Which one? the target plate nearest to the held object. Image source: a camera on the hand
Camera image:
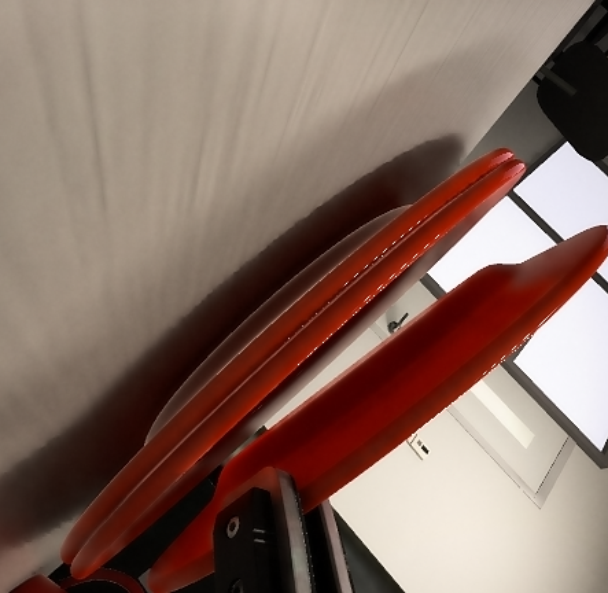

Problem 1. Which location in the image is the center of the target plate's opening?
[322, 363]
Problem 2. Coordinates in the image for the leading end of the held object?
[356, 363]
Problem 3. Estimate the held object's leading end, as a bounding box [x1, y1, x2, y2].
[219, 262, 490, 468]
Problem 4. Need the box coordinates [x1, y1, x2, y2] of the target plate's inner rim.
[94, 179, 515, 568]
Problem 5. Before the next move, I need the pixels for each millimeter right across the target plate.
2.0
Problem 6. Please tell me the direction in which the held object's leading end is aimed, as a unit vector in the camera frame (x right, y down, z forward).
[-0.60, -0.79, 0.13]
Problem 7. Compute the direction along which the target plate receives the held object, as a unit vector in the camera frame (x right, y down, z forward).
[-0.68, -0.73, 0.12]
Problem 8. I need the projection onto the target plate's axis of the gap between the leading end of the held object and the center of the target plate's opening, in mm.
11.6 mm
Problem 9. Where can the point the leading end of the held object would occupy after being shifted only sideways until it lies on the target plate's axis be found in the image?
[338, 380]
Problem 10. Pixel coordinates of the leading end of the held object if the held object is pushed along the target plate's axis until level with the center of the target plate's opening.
[341, 346]
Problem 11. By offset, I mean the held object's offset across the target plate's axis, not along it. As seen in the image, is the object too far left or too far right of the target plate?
Too far right
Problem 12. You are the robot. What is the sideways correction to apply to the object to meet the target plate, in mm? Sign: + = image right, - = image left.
-13.3 mm
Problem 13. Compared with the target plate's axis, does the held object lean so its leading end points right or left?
right
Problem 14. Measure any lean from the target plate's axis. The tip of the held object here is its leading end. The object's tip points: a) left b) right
b
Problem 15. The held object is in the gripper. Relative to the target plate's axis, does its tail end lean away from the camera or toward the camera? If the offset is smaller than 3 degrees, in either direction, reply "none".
none
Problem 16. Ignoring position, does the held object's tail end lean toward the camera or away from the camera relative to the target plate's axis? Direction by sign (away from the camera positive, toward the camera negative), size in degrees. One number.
0
